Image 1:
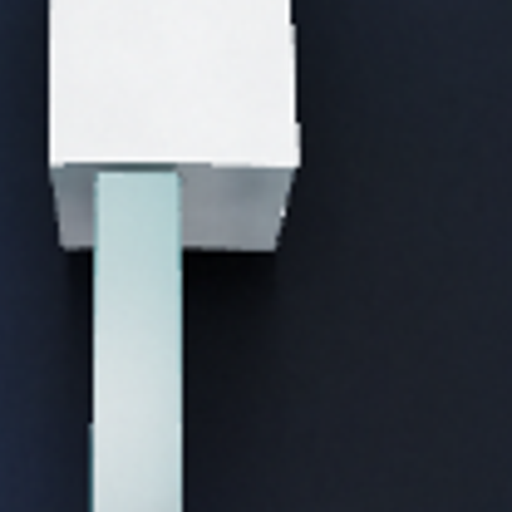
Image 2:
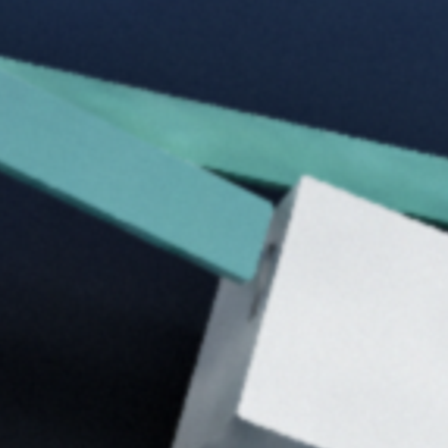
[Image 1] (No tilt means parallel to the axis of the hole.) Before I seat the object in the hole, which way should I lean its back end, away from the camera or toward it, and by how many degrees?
Away from the camera, by 7 degrees.

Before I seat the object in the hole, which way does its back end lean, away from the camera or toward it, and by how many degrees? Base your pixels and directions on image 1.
Toward the camera, by 7 degrees.

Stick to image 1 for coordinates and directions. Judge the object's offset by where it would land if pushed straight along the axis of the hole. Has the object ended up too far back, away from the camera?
No
